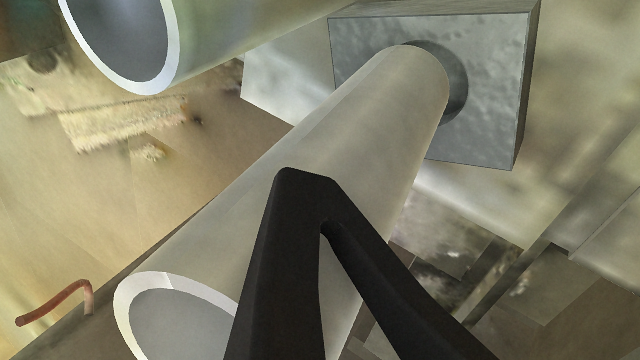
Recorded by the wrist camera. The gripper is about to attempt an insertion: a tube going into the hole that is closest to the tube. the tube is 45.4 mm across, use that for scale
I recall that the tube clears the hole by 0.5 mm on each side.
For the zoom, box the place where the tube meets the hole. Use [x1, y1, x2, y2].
[120, 0, 450, 330]
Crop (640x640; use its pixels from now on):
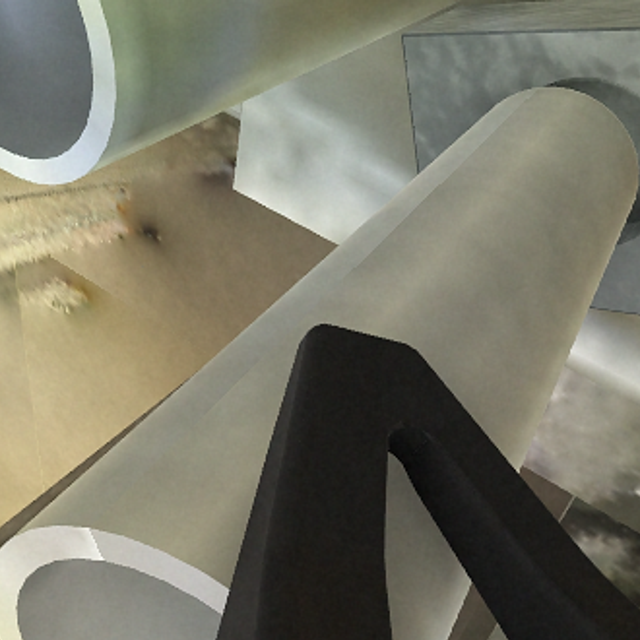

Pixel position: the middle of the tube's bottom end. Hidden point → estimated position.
[548, 176]

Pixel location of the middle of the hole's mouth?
[584, 167]

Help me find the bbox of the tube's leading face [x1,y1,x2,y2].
[466, 87, 639, 256]

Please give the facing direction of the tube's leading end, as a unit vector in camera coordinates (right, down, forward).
[0.39, -0.49, 0.78]

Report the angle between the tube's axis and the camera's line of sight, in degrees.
22

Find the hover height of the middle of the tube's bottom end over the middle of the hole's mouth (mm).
6.6

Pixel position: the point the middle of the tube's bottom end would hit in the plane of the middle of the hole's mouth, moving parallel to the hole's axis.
[557, 167]

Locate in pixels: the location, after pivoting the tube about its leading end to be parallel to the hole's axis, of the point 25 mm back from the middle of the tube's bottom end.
[511, 213]

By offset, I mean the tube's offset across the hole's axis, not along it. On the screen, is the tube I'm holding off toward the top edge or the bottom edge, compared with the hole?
bottom

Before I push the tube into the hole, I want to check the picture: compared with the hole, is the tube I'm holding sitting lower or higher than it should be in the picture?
lower

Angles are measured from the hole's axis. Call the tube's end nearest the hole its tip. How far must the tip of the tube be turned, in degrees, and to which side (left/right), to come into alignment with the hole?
7 degrees, right

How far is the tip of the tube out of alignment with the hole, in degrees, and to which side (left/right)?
7 degrees, left

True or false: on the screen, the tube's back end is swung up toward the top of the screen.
True

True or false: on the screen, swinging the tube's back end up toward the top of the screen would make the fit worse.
True
